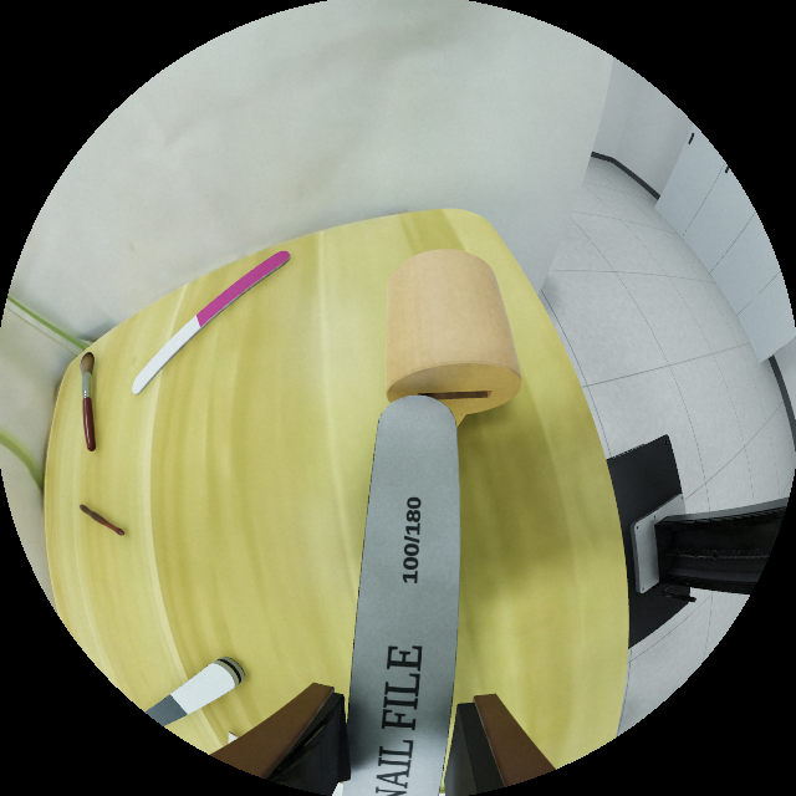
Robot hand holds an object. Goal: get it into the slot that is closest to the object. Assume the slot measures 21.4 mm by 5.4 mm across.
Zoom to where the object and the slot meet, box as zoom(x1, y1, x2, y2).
zoom(250, 330, 570, 650)
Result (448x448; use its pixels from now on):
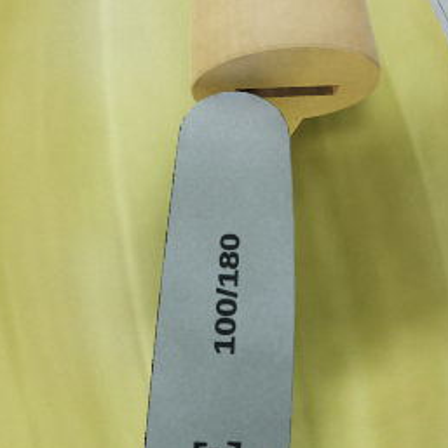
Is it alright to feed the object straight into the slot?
Not yet. Swing the object's rear end 16 deg away from the camera, pivoting on its leading end. Shift the object 10.2 mm right and 5.7 mm away from the camera. Then guide it straight in.
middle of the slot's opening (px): x=286, y=92
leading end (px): x=235, y=96
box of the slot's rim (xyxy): [234, 85, 340, 99]
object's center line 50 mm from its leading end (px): x=222, y=384
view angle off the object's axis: 53 deg
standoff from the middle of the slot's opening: 2.4 mm
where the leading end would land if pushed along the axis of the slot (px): x=234, y=84
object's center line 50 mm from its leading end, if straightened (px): x=241, y=367
